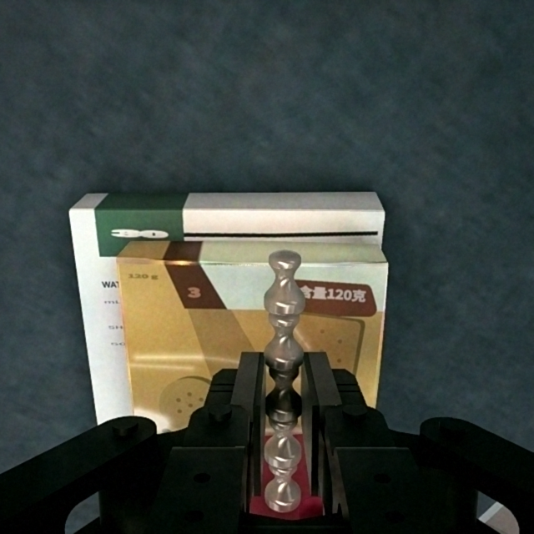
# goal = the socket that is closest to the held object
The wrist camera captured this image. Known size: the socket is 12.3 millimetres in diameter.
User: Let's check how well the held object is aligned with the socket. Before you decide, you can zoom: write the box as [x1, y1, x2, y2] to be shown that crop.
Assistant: [170, 344, 360, 534]
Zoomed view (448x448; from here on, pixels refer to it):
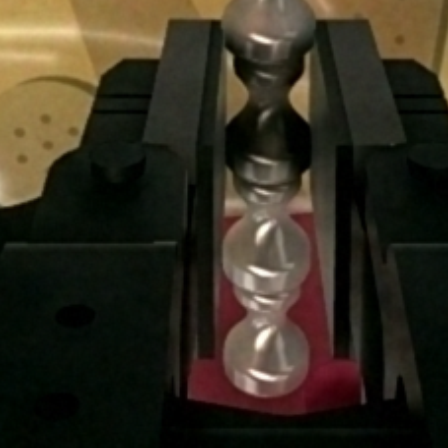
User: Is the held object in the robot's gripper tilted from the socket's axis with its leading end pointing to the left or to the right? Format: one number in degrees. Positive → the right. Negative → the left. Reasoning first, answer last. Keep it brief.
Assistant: Leading end at [266, 369]
50 mm back along its center line: [269, 28]
If it were straight, that would be at [269, 38]
The difference has a component of 1.0 px to the left
At about 8.7 px/mm, that's 1.0 / 8.7 = 0.1 mm
Its tail end leans asin(0.1 / 50) = 0° that way
So: 0
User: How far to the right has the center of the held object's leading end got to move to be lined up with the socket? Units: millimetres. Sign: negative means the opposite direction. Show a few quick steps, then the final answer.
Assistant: Leading end at [266, 369], socket at [349, 397]
Gap along the axis ≈ 6.3 mm
Pushed straight in, it lands at [265, 406]
Its miss has a component of 83.3 px to the left
Scale that way ≈ 7.64 px/mm
Offset = 83.3 / 7.64 = 10.9 mm
So: 10.9
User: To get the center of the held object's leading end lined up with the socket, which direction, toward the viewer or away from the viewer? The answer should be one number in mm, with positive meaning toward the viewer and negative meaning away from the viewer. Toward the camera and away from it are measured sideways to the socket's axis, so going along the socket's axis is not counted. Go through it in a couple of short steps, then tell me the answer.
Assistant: Leading end at [266, 369], socket at [349, 397]
Gap along the axis ≈ 6.3 mm
Pushed straight in, it lands at [265, 406]
Its miss has a component of 13.3 px toward the viewer
Scale that way ≈ 6.05 px/mm
Offset = 13.3 / 6.05 = 2.2 mm
So: -2.2
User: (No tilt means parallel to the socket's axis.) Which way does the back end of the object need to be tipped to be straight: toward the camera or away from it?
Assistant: The back end needs to be tipped toward the camera.
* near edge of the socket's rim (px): [349, 436]
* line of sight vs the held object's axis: 47 degrees
